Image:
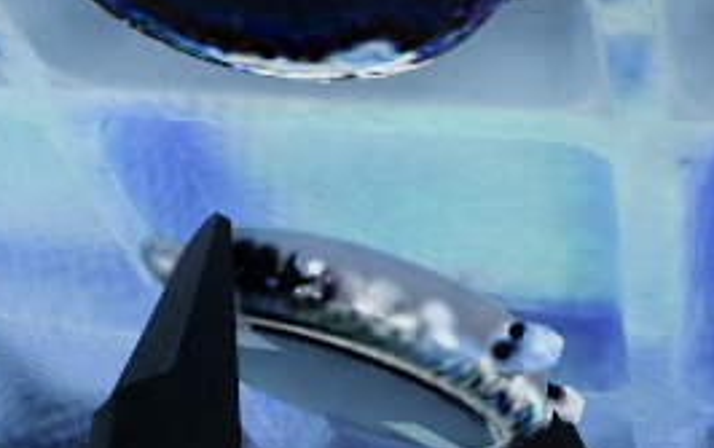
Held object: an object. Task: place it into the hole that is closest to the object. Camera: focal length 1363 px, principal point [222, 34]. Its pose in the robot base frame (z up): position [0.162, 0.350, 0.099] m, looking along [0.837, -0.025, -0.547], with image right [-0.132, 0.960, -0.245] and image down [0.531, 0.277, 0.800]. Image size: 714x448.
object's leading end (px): [370, 292]
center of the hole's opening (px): [376, 267]
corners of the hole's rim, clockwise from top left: [72, 111], [614, 149], [635, 401], [218, 345]
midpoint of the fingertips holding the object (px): [367, 308]
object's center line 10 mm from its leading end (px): [345, 371]
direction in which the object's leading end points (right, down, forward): [0.34, -0.85, 0.41]
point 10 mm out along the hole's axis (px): [360, 343]
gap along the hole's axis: 3.7 mm
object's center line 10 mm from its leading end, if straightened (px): [353, 370]
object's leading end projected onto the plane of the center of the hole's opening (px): [375, 264]

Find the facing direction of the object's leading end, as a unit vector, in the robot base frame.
[-0.15, 0.08, -0.99]

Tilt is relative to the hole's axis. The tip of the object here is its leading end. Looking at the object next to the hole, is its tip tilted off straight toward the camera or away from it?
Its tip is tilted off toward the camera.

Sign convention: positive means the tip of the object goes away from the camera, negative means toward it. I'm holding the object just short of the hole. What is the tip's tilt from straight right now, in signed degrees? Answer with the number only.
-8

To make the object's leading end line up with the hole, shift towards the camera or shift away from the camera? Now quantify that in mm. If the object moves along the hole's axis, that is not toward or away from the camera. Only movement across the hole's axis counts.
away, 0.7 mm

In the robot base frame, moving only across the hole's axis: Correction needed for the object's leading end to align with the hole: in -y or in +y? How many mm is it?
+y, 0.2 mm

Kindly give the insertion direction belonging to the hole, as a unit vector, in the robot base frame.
[0.00, 0.00, -1.00]
